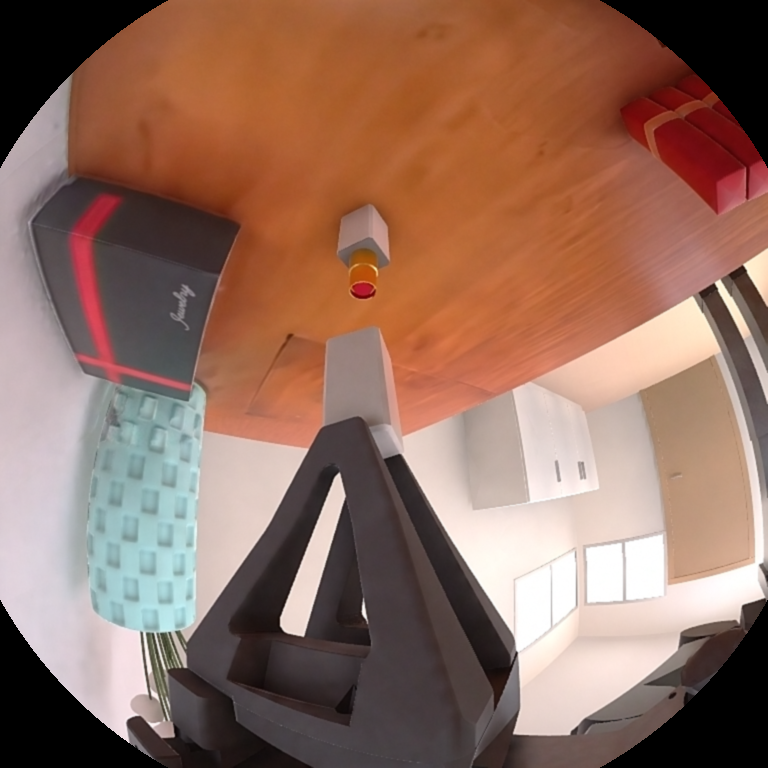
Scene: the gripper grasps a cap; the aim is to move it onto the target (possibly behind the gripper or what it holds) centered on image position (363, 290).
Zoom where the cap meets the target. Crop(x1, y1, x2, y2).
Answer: crop(220, 220, 440, 440)
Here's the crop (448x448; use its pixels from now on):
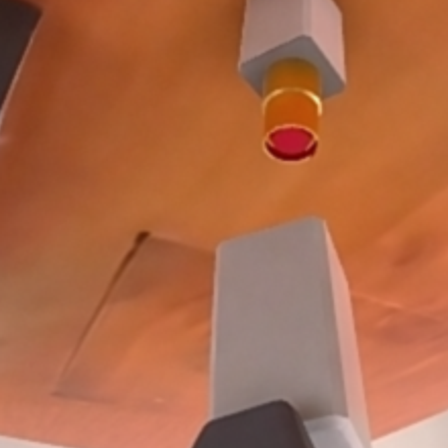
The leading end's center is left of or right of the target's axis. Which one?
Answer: left
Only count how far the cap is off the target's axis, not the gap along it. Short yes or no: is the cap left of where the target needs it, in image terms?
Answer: Yes
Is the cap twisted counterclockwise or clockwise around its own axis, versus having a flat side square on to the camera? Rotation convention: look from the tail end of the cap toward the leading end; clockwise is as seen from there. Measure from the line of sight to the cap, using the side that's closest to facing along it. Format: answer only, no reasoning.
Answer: counterclockwise
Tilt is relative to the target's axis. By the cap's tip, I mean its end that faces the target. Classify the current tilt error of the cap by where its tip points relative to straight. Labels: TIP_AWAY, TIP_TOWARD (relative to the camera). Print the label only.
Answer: TIP_AWAY
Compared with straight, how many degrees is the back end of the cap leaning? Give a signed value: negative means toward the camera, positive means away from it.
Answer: -15°
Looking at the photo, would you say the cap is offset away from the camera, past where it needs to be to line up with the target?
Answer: No
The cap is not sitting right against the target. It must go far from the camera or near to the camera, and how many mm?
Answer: Far from the camera, by 3.0 mm.
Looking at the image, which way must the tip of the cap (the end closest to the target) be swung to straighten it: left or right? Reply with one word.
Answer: right
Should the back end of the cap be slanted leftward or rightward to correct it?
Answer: It should be slanted leftward.
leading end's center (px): (284, 267)
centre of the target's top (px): (291, 144)
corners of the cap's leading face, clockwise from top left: (212, 244), (321, 213), (350, 289), (252, 314)
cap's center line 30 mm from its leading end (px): (291, 394)
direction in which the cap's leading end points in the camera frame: [-0.09, -0.77, 0.64]
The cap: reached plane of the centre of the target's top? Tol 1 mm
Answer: no
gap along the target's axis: 35.6 mm
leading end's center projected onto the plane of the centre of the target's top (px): (286, 135)
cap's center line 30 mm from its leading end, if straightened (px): (283, 414)
